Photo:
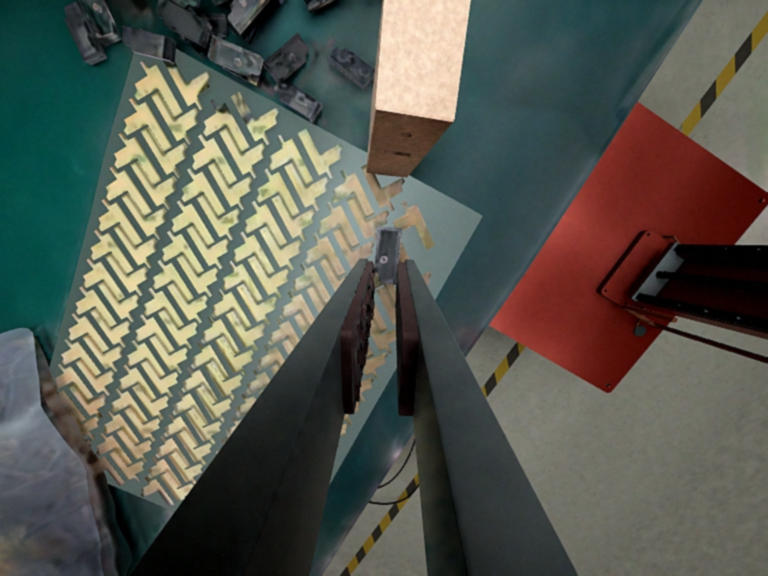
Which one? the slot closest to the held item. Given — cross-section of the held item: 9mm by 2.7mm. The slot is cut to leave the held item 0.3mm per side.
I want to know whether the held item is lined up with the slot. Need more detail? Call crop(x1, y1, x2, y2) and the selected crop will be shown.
crop(290, 90, 530, 330)
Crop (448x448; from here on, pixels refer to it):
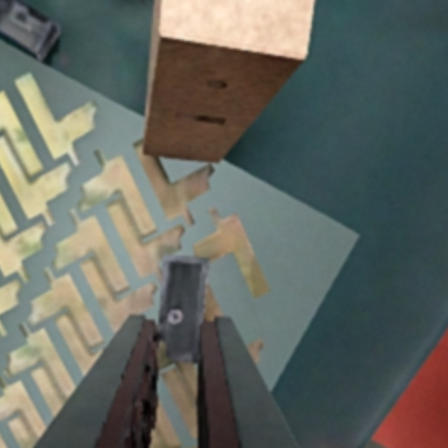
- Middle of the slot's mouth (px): [200, 118]
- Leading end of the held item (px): [186, 255]
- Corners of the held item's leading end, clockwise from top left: [162, 253], [208, 257], [209, 258], [164, 254]
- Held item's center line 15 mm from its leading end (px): [179, 331]
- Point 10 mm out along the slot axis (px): [194, 173]
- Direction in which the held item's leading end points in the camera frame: [0.09, -0.98, -0.18]
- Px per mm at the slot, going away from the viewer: 1.8
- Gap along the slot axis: 0.0260 m
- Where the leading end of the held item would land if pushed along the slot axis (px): [200, 112]
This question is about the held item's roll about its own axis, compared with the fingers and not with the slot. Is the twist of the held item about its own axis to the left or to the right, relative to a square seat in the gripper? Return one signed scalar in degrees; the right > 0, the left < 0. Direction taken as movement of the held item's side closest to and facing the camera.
-6
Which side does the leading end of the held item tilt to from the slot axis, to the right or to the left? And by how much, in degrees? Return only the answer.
Left, 1°
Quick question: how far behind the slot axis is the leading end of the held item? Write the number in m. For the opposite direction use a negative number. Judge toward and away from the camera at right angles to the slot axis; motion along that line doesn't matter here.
-0.0031
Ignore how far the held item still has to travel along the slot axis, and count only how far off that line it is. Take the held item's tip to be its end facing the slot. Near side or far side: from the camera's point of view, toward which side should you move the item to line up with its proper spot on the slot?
Far side
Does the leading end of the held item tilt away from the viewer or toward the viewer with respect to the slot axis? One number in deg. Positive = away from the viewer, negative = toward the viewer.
0
